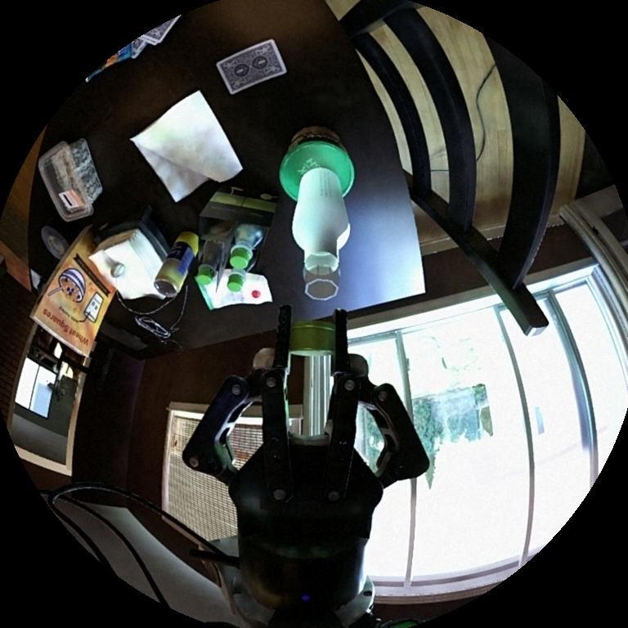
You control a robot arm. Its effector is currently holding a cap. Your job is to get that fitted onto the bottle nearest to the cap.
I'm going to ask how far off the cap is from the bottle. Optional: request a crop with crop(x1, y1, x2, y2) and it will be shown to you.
crop(250, 260, 370, 380)
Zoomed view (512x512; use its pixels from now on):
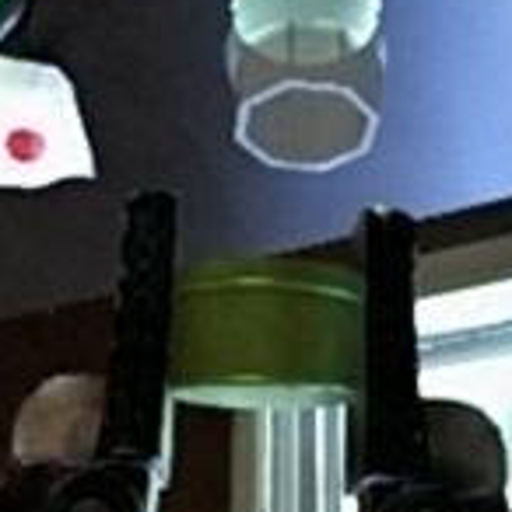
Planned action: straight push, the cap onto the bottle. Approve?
No. Tilt the cap's tail end 16° toward the camera, pivoting on its leading end. Move the cap 5 mm right. Then slide it straight on.
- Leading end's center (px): (267, 282)
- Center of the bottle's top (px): (306, 128)
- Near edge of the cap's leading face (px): (265, 256)
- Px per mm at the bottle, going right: 6.6
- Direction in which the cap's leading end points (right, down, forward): [0.03, -0.96, 0.28]
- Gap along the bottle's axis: 27 mm
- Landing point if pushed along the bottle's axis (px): (271, 128)
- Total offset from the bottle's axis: 5 mm
